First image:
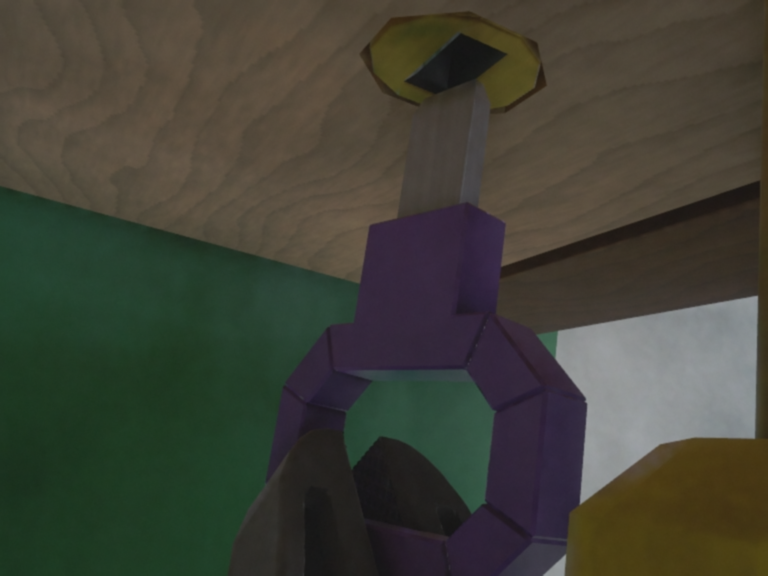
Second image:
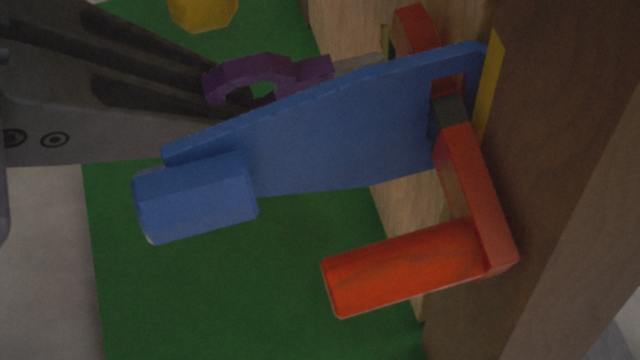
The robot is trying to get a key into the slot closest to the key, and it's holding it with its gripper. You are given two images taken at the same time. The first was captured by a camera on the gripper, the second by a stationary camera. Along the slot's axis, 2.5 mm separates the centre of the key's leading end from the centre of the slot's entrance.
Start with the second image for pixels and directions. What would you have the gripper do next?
Roll the key 15.6° counterclockwise, as seen from its back end. Then push it straight in.
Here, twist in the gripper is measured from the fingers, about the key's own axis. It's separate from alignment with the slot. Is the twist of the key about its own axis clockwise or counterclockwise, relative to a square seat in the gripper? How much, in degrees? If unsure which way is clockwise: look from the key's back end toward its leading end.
Clockwise, 13.3°
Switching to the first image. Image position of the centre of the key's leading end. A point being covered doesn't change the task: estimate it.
(453, 90)
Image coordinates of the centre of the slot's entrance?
(452, 68)
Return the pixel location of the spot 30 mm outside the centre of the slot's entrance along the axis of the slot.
(410, 340)
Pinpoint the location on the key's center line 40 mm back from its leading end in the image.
(400, 471)
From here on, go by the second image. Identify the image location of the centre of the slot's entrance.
(391, 57)
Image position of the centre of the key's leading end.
(383, 61)
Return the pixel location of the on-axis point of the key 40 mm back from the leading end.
(242, 94)
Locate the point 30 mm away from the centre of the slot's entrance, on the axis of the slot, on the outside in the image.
(286, 83)
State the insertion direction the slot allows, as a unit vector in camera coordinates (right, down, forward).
[0.96, -0.25, 0.10]
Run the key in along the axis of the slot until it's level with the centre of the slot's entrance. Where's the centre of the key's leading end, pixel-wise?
(391, 58)
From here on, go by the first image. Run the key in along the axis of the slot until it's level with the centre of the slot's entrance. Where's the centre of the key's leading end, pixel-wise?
(456, 69)
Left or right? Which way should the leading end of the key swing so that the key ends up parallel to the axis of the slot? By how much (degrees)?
Right, 0.7°
